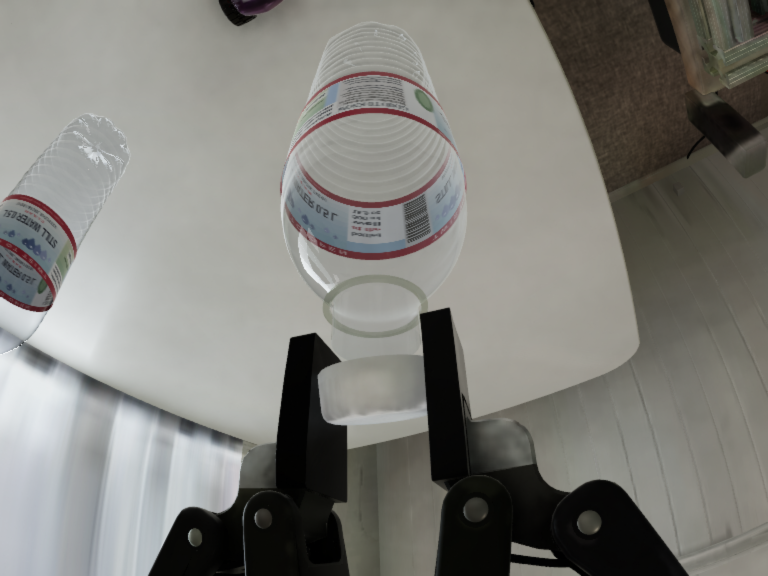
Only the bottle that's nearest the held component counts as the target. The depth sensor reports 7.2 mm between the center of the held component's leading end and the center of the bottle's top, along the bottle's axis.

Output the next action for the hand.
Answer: Tilt the held component's tail end 4.6° left and 14.0° closer to the camera, pivoting on its leading end. Then slide it straight on.

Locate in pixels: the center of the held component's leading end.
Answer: [377, 370]

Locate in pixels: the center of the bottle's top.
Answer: [376, 344]

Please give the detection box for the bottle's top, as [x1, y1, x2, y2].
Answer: [330, 319, 421, 364]

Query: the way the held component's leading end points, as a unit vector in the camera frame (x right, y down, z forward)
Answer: [-0.11, -0.91, 0.41]

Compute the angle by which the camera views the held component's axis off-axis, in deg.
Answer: 77.5°

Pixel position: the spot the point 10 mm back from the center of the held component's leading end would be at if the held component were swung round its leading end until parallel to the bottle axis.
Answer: [378, 409]

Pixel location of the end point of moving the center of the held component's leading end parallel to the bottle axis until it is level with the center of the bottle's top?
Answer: [376, 344]

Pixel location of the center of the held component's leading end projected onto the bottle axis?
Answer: [377, 370]
